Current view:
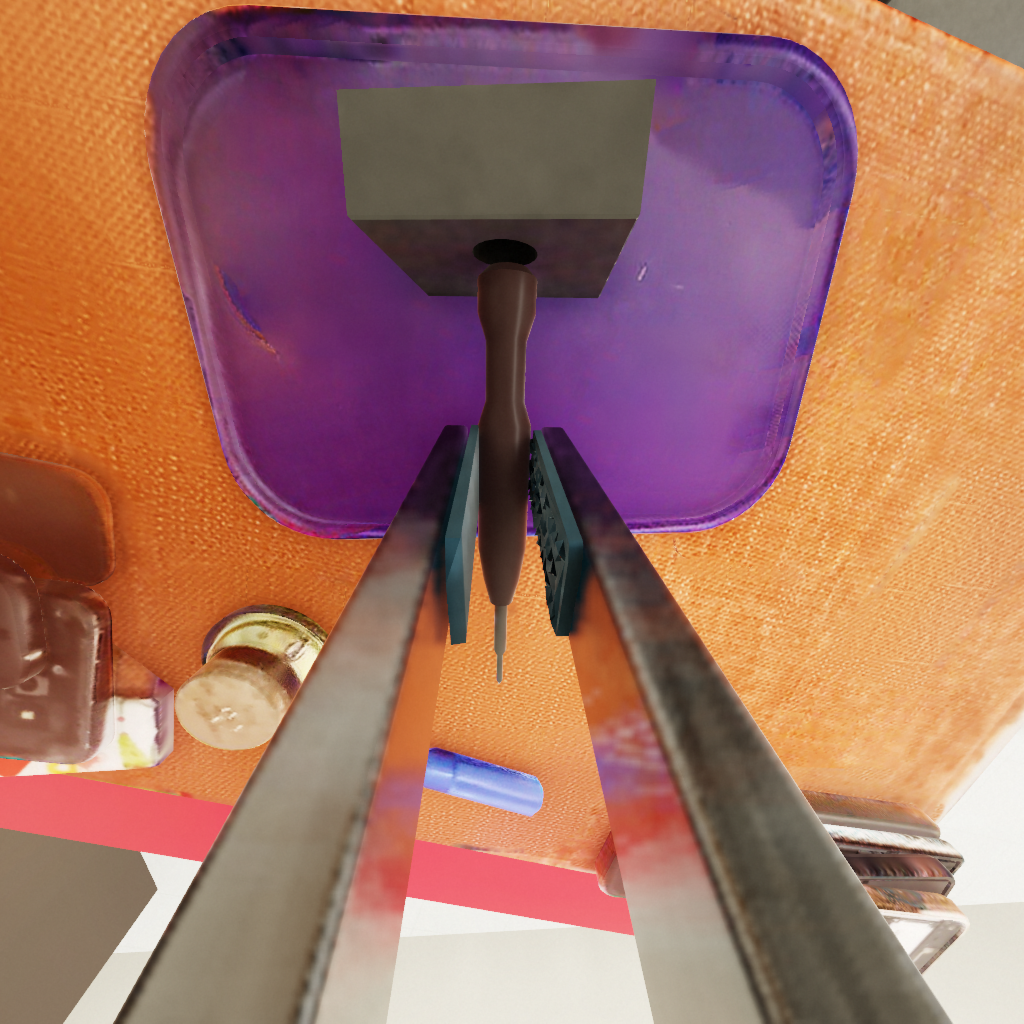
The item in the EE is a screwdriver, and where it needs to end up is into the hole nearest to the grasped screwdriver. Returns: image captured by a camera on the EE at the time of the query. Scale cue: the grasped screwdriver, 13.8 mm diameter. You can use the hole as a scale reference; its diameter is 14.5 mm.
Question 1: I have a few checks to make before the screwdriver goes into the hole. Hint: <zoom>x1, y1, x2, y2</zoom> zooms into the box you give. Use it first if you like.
<zoom>230, 170, 570, 510</zoom>
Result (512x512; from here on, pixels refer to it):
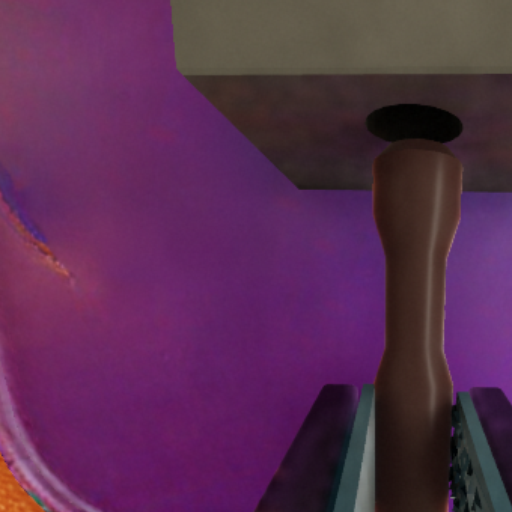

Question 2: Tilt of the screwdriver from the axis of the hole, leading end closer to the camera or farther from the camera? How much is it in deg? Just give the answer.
0°

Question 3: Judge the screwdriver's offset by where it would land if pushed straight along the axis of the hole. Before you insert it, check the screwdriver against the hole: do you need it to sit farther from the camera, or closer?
Closer

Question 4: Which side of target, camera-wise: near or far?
Far.

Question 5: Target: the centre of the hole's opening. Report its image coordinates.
(414, 126)

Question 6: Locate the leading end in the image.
(418, 151)

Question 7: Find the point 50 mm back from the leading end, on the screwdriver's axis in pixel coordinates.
(411, 469)

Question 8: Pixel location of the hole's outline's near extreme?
(414, 103)

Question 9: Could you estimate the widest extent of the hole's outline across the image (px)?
98 px

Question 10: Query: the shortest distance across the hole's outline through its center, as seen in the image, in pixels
42 px

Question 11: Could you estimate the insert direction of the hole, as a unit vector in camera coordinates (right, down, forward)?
[0.04, -0.96, -0.29]

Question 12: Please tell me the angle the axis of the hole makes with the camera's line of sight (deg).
70°

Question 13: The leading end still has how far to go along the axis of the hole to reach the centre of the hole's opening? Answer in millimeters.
2.6 mm

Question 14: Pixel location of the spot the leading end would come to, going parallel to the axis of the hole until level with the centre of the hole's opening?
(418, 132)

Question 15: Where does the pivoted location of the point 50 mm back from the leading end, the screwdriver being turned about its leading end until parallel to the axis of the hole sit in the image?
(409, 469)
